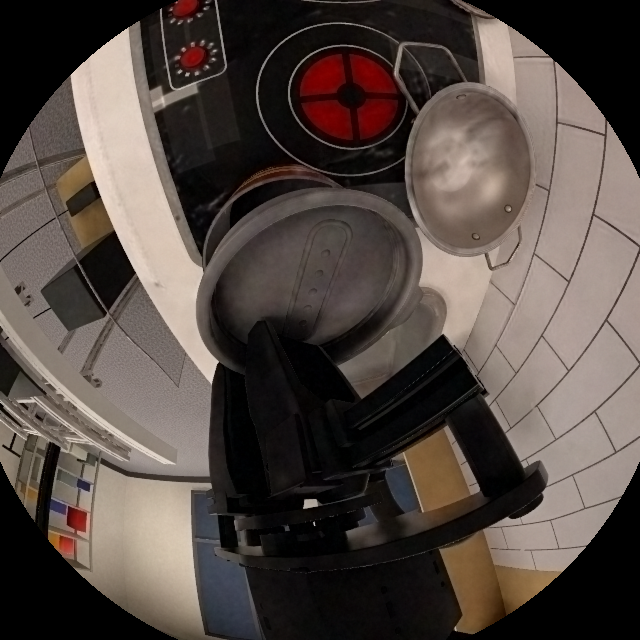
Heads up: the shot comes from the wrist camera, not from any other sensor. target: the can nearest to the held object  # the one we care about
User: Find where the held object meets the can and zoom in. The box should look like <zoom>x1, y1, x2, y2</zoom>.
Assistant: <zoom>130, 30, 490, 390</zoom>
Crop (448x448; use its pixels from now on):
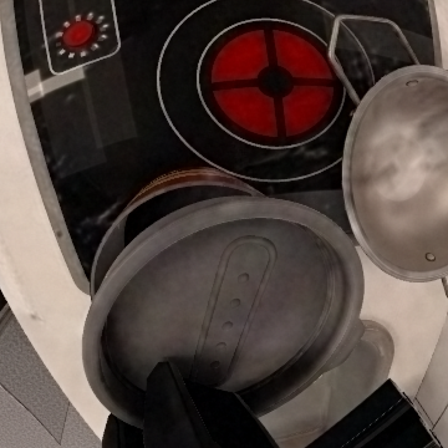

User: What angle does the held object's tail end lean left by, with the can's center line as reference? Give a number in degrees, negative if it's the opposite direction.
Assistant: -10

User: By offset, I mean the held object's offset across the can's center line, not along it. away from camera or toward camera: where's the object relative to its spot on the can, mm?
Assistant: toward camera, 0.8 mm

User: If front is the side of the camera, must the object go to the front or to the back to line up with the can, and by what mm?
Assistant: To the back, 0.8 mm.

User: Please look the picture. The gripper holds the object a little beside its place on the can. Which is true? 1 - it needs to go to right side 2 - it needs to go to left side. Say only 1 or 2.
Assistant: 2

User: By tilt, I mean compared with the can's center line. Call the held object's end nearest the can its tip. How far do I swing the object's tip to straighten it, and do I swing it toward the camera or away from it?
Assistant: 8°, away from the camera

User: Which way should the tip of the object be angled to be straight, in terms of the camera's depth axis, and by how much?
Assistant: Away from the camera, 8°
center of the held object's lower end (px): (225, 322)
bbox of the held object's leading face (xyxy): [92, 194, 334, 402]
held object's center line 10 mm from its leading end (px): (240, 350)
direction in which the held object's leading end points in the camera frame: [-0.36, -0.70, 0.61]
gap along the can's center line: 15.6 mm
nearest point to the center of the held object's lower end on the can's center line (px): (209, 328)
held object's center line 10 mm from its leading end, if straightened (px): (231, 348)
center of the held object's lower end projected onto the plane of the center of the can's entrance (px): (217, 291)
